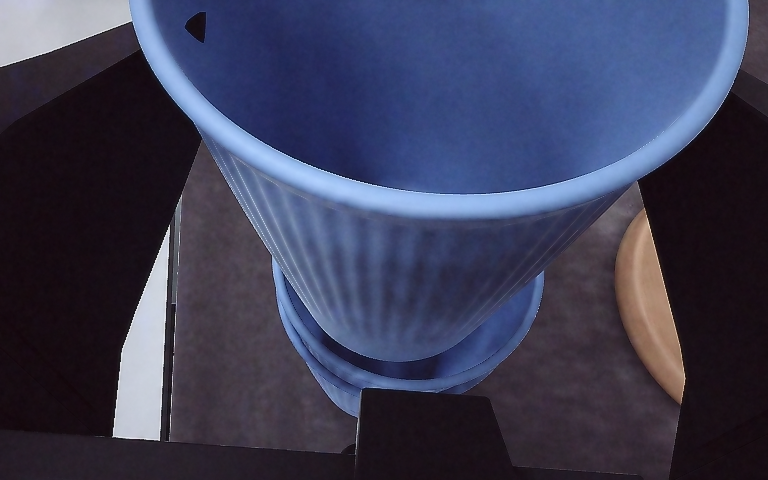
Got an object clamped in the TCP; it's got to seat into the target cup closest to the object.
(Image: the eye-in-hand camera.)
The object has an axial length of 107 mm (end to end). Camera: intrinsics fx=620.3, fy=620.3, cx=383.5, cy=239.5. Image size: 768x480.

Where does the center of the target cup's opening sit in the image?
(411, 251)
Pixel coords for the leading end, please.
(396, 268)
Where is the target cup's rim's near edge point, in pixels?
(374, 373)
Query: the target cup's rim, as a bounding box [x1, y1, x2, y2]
[281, 145, 535, 379]
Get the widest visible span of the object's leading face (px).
193 px
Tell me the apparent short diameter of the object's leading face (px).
176 px
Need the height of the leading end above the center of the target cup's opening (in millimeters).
4.4 mm
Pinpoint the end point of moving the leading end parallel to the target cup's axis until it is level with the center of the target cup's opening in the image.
(394, 274)
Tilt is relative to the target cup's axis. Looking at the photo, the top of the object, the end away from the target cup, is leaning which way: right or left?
left
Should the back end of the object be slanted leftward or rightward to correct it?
It should be slanted rightward.
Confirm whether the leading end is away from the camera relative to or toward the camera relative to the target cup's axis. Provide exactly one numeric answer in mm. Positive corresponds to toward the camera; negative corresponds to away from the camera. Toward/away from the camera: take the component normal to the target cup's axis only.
8.6
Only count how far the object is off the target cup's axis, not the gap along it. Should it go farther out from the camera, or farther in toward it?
Farther out from the camera, 8.6 mm.
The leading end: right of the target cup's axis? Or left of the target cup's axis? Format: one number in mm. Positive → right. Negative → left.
-2.7
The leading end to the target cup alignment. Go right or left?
Right
